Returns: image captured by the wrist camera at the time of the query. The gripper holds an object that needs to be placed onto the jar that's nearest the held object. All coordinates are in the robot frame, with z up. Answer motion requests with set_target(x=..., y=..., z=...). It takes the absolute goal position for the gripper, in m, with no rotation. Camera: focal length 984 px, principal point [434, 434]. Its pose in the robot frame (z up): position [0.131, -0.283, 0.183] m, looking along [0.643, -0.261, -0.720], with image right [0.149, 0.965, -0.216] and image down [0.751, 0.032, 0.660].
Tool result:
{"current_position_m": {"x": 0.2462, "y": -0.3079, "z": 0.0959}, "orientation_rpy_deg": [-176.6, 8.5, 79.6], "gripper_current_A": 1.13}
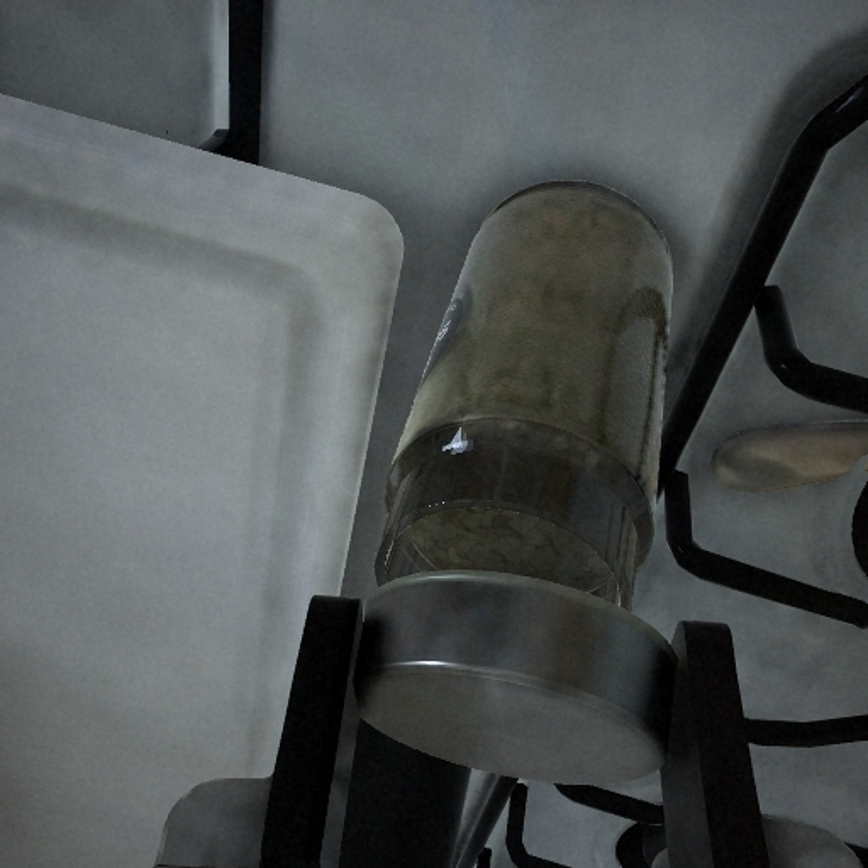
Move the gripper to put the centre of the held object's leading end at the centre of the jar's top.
set_target(x=0.2425, y=-0.3112, z=0.0903)

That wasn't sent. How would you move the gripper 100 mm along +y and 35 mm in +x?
set_target(x=0.2812, y=-0.2079, z=0.0959)
